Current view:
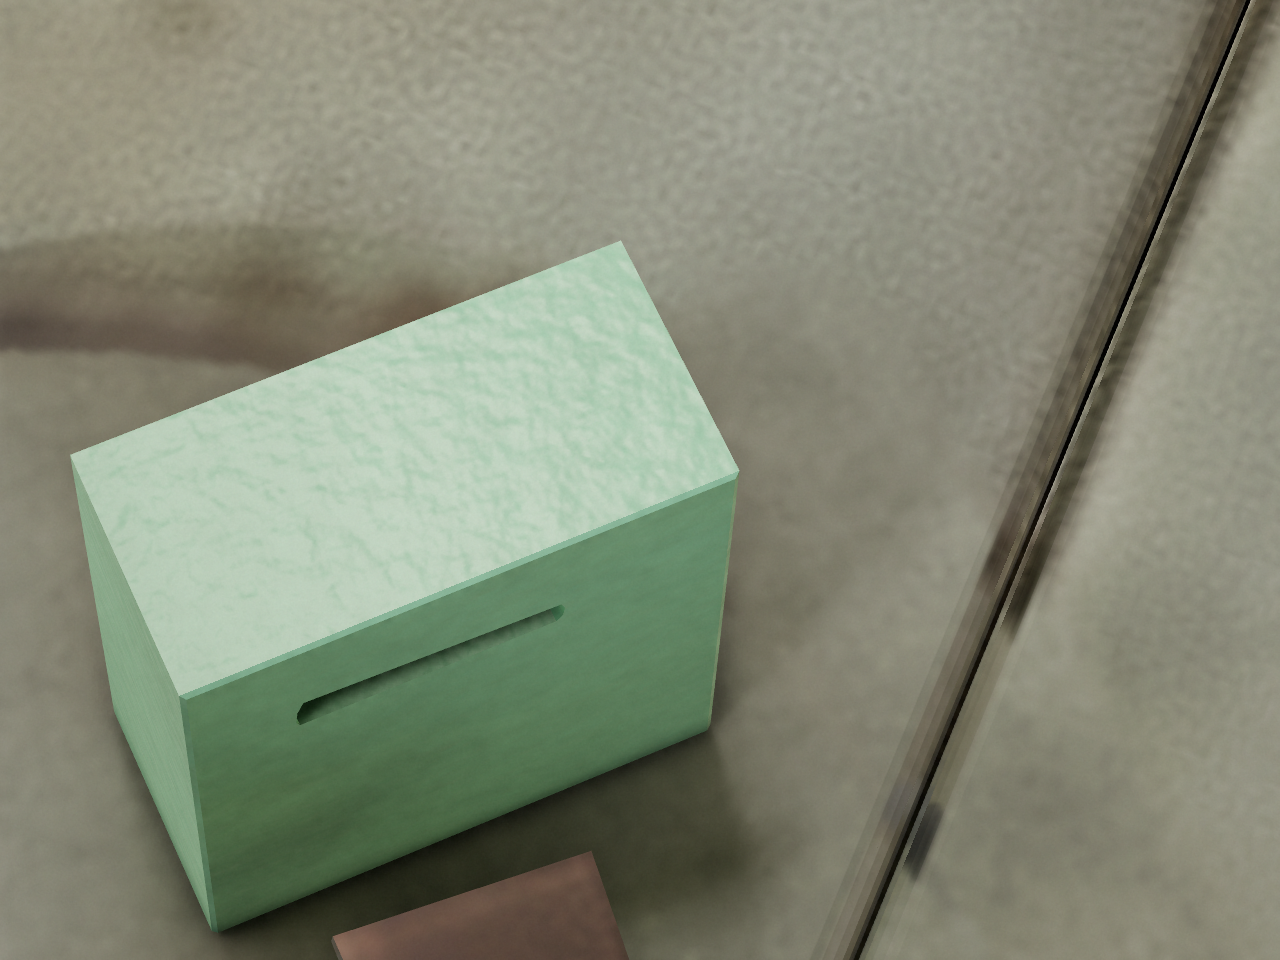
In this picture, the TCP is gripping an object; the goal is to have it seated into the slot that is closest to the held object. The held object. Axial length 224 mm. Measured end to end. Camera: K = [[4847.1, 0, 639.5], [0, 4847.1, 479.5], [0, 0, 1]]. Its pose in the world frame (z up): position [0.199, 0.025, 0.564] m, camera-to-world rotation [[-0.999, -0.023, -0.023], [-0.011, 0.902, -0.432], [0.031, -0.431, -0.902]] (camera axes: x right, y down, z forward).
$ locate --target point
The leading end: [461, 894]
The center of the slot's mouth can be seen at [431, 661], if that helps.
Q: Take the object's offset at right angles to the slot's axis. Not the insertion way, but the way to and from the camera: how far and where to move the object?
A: 1 mm farther from the camera
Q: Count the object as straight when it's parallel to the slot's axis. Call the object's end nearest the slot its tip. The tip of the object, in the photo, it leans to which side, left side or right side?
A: right
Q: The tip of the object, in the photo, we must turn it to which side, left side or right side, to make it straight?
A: left
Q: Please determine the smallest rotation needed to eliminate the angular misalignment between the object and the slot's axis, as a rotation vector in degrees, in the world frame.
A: [3, 1, 4]
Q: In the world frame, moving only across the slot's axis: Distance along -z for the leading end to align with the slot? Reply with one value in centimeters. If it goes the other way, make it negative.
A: 0.0
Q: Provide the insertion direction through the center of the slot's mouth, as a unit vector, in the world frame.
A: [0.43, -0.90, 0.00]
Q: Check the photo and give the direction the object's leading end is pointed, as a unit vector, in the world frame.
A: [0.36, -0.93, 0.06]
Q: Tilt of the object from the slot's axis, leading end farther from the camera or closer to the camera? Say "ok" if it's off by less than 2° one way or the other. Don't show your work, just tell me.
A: closer
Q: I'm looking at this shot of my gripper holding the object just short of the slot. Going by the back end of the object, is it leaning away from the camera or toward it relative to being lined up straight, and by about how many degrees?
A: Away from the camera, 3°
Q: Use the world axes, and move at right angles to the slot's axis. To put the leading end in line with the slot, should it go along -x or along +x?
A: -x
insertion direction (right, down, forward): [-0.42, -0.83, 0.38]
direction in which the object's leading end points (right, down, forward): [-0.35, -0.87, 0.34]
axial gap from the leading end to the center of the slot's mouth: 2.7 cm
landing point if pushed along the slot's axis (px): [364, 688]
